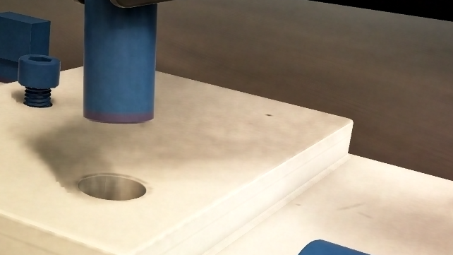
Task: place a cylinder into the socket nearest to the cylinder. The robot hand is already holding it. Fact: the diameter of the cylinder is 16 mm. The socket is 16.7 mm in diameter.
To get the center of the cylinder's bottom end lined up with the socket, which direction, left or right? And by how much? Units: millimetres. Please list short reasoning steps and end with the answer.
Lower end at (118, 118), socket at (112, 187)
Gap along the axis ≈ 21.4 mm
Pushed straight in, it lands at (110, 205)
Its miss has a component of 0.0 px left
Scale that way ≈ 4.16 px/mm
Offset = 0.0 / 4.16 = 0.0 mm
Final answer: 0.0 mm

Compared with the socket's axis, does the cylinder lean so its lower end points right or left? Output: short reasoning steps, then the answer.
Lower end at (118, 118)
20 mm back along its center line: (120, 29)
If it were straight, that would be at (126, 31)
The difference has a component of 6.1 px left
At about 4.55 px/mm, that's 6.1 / 4.55 = 1.3 mm
Its upper end leans asin(1.3 / 20) = 4° that way, so its lower end points right
Final answer: right

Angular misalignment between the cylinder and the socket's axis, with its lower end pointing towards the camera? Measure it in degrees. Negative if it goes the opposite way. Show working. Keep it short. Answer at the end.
Lower end at (118, 118)
20 mm back along its center line: (120, 29)
If it were straight, that would be at (126, 31)
The difference has a component of 2.4 px away from the camera
At about 0.85 px/mm, that's 2.4 / 0.85 = 2.8 mm
Its upper end leans asin(2.8 / 20) = 8° that way, so its lower end points towards the camera
Final answer: +8

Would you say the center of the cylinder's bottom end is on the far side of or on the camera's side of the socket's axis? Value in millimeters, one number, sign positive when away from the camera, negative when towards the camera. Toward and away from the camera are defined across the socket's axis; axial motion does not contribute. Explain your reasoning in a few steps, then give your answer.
Lower end at (118, 118), socket at (112, 187)
Gap along the axis ≈ 21.4 mm
Pushed straight in, it lands at (110, 205)
Its miss has a component of 18.7 px towards the camera
Scale that way ≈ 1.53 px/mm
Offset = 18.7 / 1.53 = 12.2 mm
Final answer: -12.2

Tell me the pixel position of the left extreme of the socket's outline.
(78, 184)

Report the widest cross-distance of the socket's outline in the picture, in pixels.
68

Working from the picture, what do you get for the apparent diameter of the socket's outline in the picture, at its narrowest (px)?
25

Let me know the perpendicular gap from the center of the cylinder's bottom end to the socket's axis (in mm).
12.2
